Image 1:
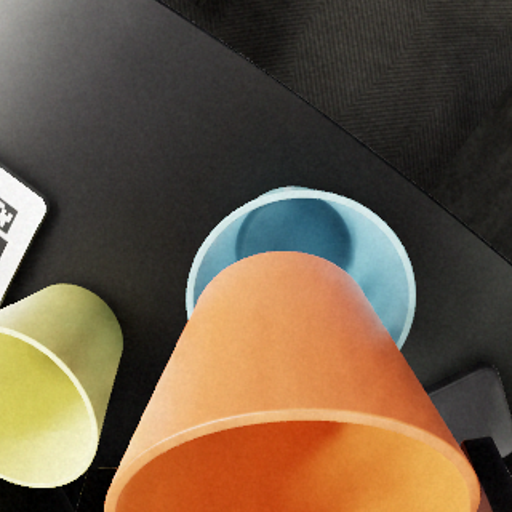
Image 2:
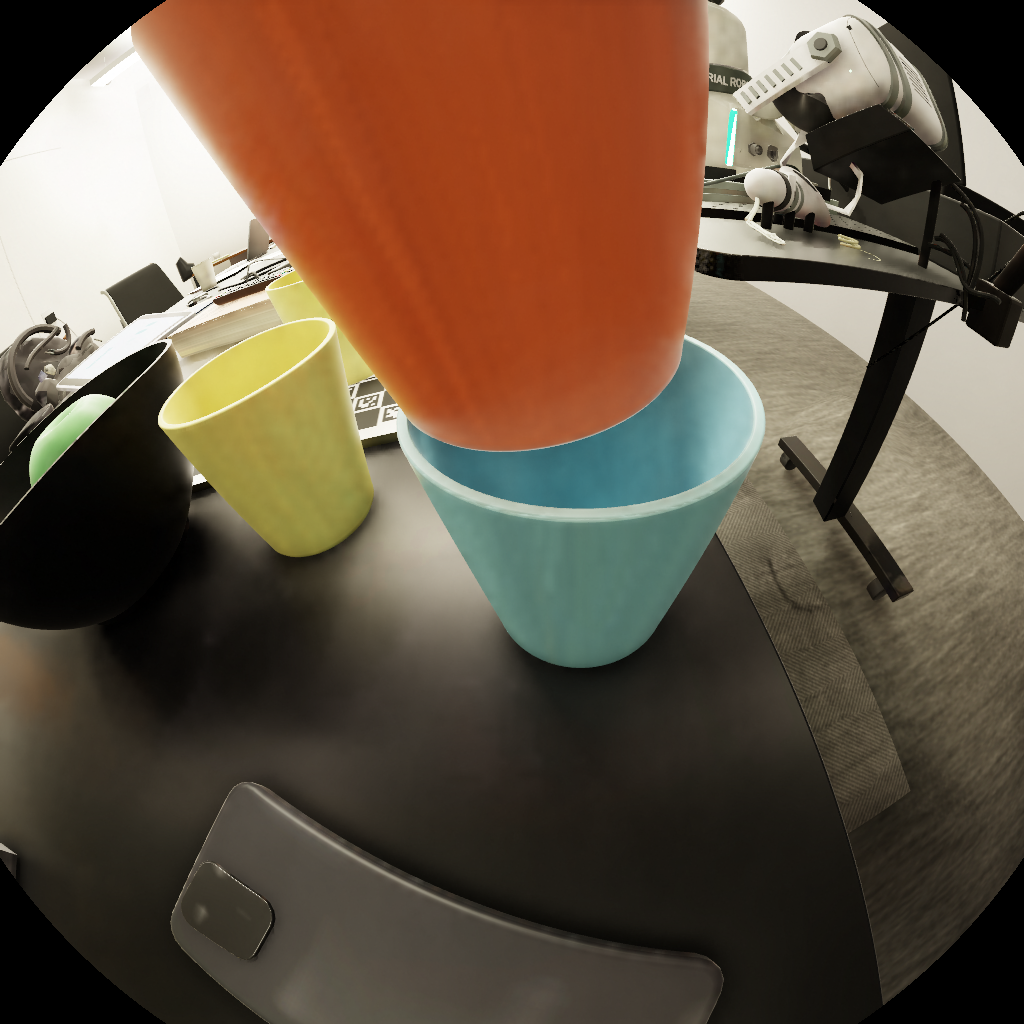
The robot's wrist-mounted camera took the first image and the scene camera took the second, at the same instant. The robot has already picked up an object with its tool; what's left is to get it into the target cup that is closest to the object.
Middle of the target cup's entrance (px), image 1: (302, 306)
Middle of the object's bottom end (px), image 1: (282, 329)
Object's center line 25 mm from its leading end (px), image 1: (285, 378)
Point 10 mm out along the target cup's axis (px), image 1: (304, 317)
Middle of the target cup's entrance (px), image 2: (580, 381)
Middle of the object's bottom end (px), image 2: (536, 353)
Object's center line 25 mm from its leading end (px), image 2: (506, 239)
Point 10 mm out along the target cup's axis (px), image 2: (578, 337)
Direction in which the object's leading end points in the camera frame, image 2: [0.24, 0.57, 0.79]
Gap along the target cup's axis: 6.8 mm
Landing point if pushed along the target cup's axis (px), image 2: (539, 381)
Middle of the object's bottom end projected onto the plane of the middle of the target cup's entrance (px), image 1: (282, 321)
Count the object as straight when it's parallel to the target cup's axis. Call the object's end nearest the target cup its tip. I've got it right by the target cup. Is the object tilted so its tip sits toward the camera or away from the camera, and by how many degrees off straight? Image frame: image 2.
Tip away from the camera, 8°
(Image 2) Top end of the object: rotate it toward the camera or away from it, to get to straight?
Away
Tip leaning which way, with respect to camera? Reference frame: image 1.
Toward the camera.
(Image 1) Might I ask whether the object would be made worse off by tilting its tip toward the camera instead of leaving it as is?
Yes
